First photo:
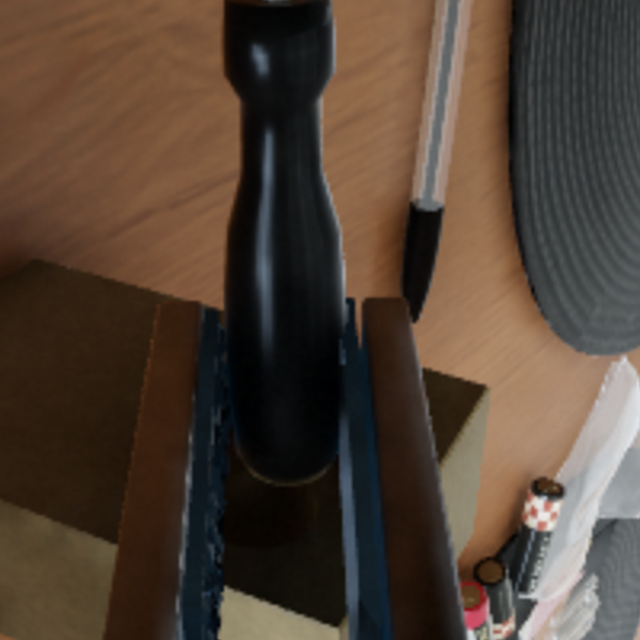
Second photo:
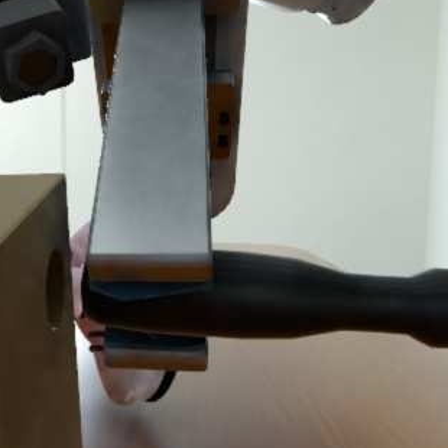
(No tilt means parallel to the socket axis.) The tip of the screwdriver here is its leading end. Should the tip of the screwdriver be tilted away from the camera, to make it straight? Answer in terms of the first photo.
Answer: Yes
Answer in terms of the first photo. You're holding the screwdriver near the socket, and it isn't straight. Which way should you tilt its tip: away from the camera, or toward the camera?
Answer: away
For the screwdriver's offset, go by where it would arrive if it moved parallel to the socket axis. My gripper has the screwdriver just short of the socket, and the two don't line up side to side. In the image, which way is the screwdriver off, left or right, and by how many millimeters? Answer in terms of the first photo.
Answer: Right, 4 mm
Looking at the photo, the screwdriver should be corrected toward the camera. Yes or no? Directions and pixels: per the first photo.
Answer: Yes
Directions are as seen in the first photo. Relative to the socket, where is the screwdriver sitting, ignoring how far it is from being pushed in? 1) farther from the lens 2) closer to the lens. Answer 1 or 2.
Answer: 1
